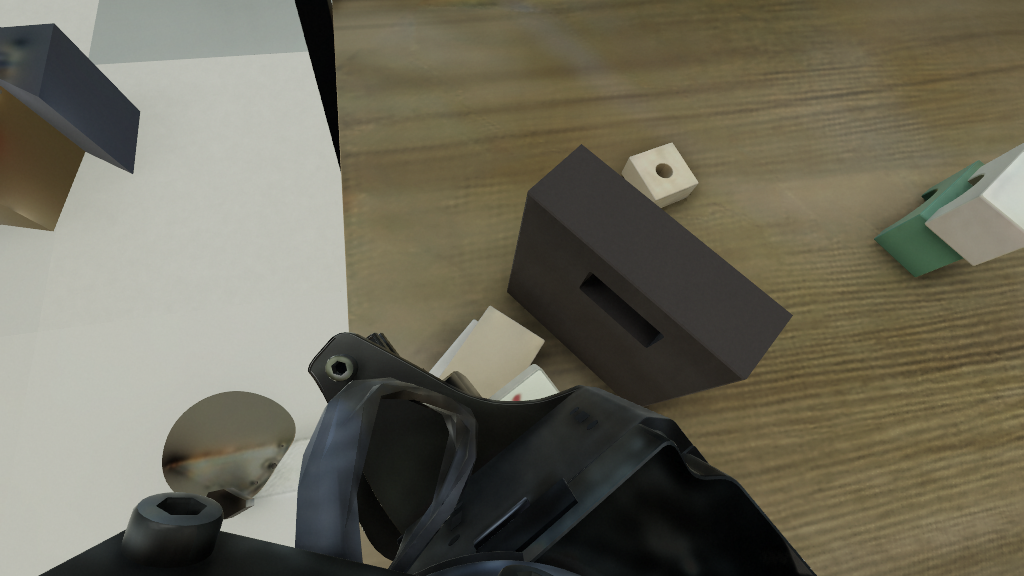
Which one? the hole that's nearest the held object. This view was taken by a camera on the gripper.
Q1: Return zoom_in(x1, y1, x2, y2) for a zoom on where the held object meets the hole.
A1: zoom_in(450, 200, 740, 490)
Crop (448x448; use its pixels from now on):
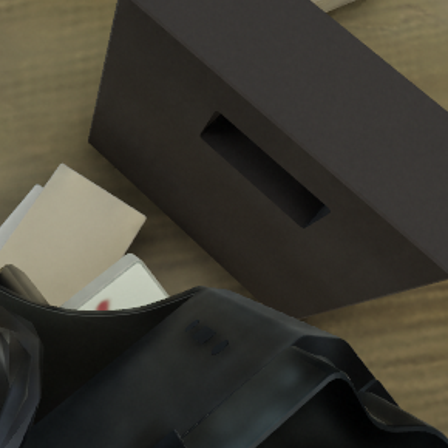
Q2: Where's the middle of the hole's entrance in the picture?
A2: (261, 171)
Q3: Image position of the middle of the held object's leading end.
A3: (178, 306)
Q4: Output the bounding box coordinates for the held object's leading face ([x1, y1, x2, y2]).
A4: [130, 250, 232, 369]
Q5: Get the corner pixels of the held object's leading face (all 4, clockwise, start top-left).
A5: (130, 250), (139, 256), (232, 369), (214, 352)
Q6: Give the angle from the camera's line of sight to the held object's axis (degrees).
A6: 88
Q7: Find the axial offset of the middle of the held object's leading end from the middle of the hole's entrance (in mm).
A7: 34.4
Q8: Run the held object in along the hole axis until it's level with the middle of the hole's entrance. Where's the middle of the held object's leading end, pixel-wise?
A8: (276, 196)
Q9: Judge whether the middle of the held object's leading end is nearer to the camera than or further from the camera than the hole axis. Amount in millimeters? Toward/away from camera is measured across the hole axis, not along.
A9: 4.7 mm further
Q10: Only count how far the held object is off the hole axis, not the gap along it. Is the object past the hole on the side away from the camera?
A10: Yes
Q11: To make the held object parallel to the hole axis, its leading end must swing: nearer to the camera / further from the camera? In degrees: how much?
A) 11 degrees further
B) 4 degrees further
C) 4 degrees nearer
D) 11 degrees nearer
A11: A
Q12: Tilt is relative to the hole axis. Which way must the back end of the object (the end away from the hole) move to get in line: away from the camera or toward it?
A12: Toward it
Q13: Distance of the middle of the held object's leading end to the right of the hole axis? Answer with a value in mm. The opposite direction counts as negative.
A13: 6.2
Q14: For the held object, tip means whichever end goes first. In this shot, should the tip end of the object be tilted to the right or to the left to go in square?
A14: It should be tilted to the left.
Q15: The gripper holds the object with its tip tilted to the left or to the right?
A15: The tip is tilted to the right.
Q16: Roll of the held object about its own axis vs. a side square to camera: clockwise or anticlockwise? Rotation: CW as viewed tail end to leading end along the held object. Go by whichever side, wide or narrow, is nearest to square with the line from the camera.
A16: clockwise
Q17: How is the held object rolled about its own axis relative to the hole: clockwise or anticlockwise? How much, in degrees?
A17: 11 degrees clockwise
